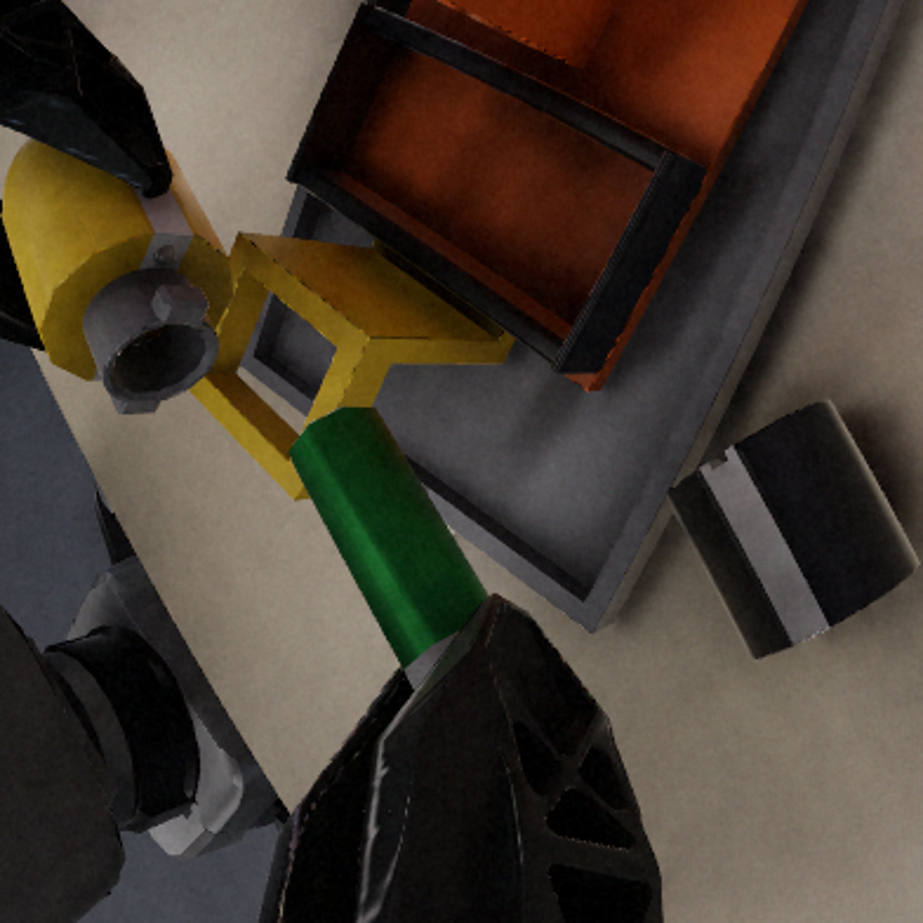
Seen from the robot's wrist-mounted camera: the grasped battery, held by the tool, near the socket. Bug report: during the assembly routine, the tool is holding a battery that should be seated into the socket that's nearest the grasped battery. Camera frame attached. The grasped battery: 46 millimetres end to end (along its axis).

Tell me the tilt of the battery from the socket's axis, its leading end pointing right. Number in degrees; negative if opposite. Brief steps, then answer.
Leading end at (332, 435)
30 mm back along its center line: (432, 610)
If it were straight, that would be at (433, 609)
The difference has a component of 1.2 px left
At about 7.61 px/mm, that's 1.2 / 7.61 = 0.2 mm
Its back end leans asin(0.2 / 30) = 0° that way
Final answer: 0
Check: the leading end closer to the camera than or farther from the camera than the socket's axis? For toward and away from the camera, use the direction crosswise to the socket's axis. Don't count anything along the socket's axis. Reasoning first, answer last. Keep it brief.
Leading end at (332, 435), socket at (162, 364)
Gap along the axis ≈ 26.8 mm
Pushed straight in, it lands at (260, 306)
Its miss has a component of 6.3 px closer to the camera
Scale that way ≈ 3.81 px/mm
Offset = 6.3 / 3.81 = 1.7 mm
Final answer: closer
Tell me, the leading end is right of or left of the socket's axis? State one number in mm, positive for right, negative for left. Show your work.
Leading end at (332, 435), socket at (162, 364)
Gap along the axis ≈ 26.8 mm
Pushed straight in, it lands at (260, 306)
Its miss has a component of 113.7 px right
Scale that way ≈ 6.26 px/mm
Offset = 113.7 / 6.26 = 18.2 mm
Final answer: 18.2
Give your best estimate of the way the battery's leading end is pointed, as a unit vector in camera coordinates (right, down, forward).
[-0.46, -0.76, 0.45]
